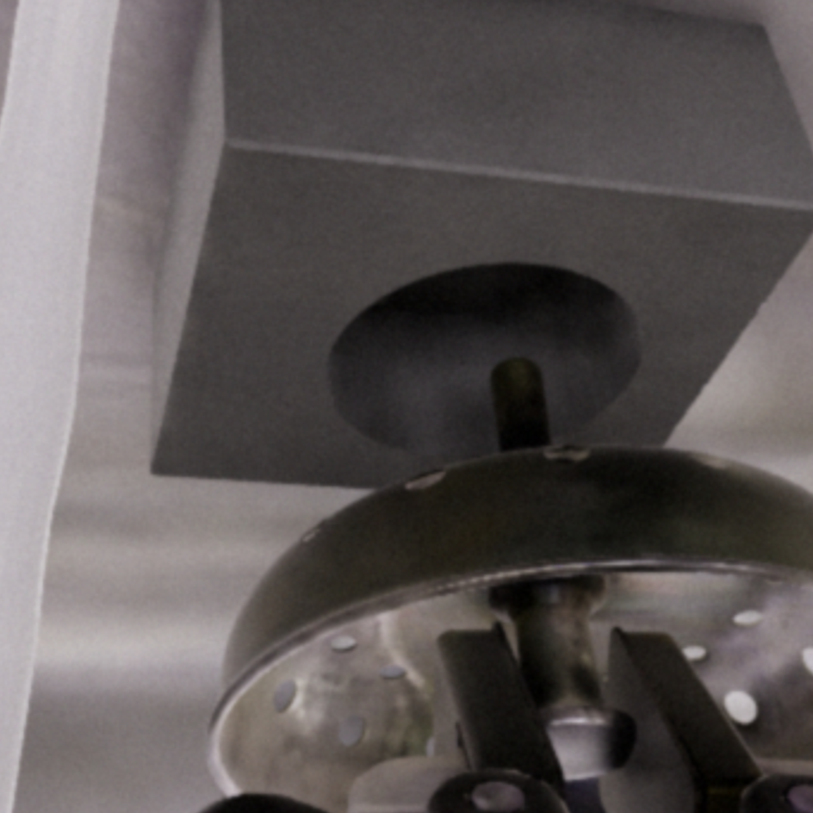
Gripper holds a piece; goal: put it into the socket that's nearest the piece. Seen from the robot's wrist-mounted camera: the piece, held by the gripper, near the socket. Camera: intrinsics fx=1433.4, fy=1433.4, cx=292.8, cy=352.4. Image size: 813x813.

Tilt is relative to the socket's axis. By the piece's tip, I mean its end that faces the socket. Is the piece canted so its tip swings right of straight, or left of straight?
Right

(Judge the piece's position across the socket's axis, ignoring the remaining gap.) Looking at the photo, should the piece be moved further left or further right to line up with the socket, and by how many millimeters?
Further left, 4.0 mm

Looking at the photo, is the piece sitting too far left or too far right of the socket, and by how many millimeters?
Too far right, 4.0 mm

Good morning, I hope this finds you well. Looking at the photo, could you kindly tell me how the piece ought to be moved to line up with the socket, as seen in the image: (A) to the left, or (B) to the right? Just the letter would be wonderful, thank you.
A
